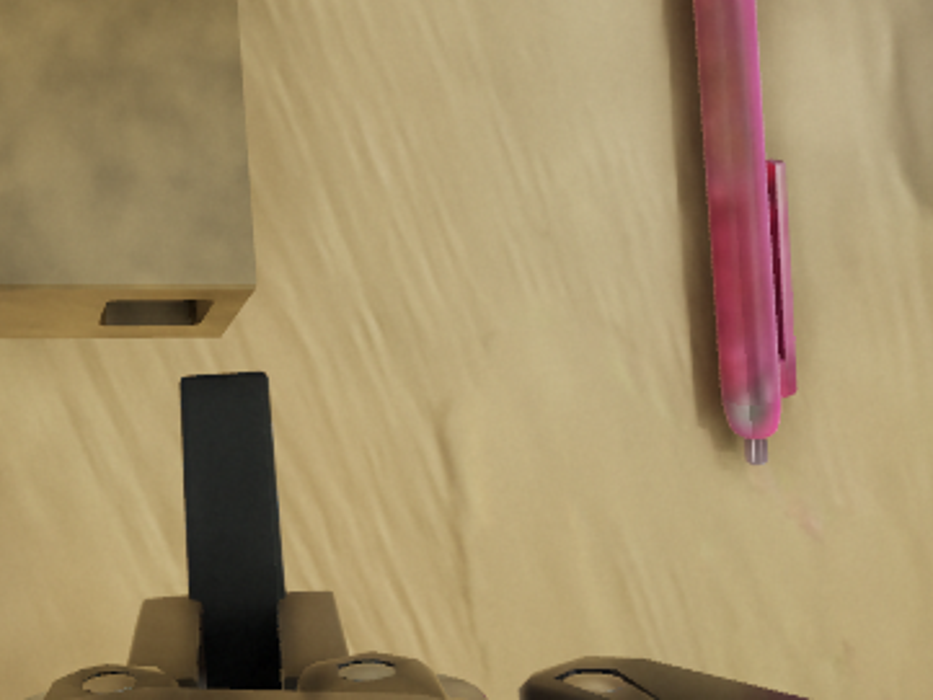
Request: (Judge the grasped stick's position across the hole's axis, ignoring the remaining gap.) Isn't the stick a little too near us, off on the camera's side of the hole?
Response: No
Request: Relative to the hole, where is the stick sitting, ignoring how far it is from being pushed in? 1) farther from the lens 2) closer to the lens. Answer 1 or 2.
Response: 1
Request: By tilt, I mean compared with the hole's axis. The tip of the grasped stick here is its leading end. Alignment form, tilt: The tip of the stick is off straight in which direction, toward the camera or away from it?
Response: The tip is off straight by 6° away from the camera.
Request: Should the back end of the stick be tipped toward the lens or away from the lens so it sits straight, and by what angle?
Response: Away from the lens, 6°
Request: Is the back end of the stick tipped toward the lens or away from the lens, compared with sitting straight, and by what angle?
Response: Toward the lens, 6°
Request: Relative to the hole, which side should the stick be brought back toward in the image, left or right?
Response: Left
